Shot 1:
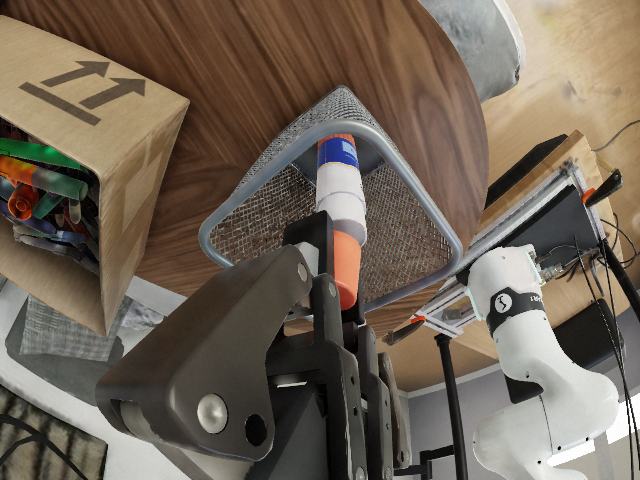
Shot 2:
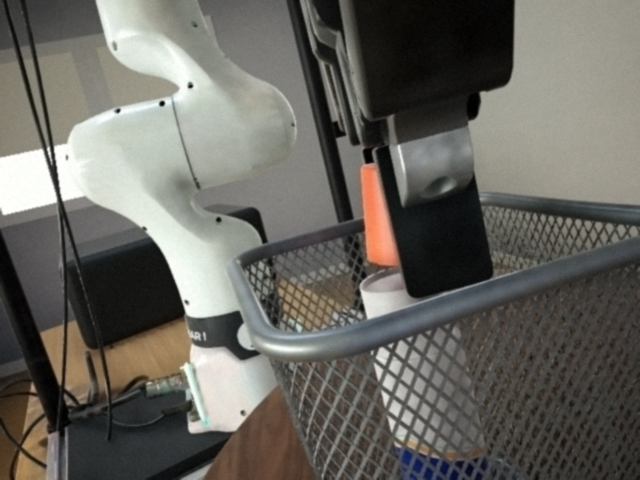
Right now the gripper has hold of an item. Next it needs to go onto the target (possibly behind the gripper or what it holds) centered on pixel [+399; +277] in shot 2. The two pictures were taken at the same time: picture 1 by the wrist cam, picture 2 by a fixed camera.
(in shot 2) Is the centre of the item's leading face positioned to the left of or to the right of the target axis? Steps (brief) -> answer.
Leading end at (415, 254), target at (399, 277)
Gap along the axis ≈ 5.0 mm
Pushed straight on, it lands at (419, 271)
Its miss has a component of 20.5 px right
Scale that way ≈ 3.62 px/mm
Offset = 20.5 / 3.62 = 5.7 mm
Final answer: right
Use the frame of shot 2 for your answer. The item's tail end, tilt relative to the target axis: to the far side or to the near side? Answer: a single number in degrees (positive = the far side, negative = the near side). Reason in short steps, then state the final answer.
If it were straight, the item would be seen about 75° from end-on
It's seen about 77° from end-on
Its tail end leans 77 - 75 = 2° to the far side, so its leading end points to the near side
Final answer: 2
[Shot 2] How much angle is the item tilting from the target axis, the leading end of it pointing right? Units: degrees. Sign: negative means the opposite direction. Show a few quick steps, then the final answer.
Leading end at (415, 254)
10 mm back along its center line: (413, 219)
If it were straight, that would be at (407, 220)
The difference has a component of 5.6 px right
At about 3.7 px/mm, that's 5.6 / 3.7 = 1.5 mm
Its tail end leans asin(1.5 / 10) = 9° that way, so its leading end points left
Final answer: -9
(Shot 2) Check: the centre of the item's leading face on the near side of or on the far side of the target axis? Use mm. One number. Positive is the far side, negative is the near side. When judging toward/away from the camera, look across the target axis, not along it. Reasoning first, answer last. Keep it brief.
Shot 2: leading end at (415, 254), target at (399, 277)
Shot 1: leading end at (332, 249), target at (342, 237)
Let g be the gap along the axis, d the offset away from shot 2's camera, and s the offset to the right in shot 2
s ≈ 5.7 mm
In shot 2 it looks 5.0 mm out along the axis: 0.96 g + 0.29 d - 0.01 s = 5.0
In shot 1 it looks 5.3 mm out along the axis: 0.69 g + 0.7 d + 0.19 s = 5.3
Solving: g = 4.9 mm, d = 1.2 mm
Final answer: 1.2
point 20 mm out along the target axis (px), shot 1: (344, 270)
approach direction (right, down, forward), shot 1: [0.02, -0.70, 0.72]
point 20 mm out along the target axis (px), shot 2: (383, 208)
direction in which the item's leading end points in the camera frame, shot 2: [0.10, 0.98, 0.18]
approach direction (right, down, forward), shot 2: [0.25, 0.95, 0.19]
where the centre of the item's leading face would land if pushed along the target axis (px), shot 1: (331, 241)
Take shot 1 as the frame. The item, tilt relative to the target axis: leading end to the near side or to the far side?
near side
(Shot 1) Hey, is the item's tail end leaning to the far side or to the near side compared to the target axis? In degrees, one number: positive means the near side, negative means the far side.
-4
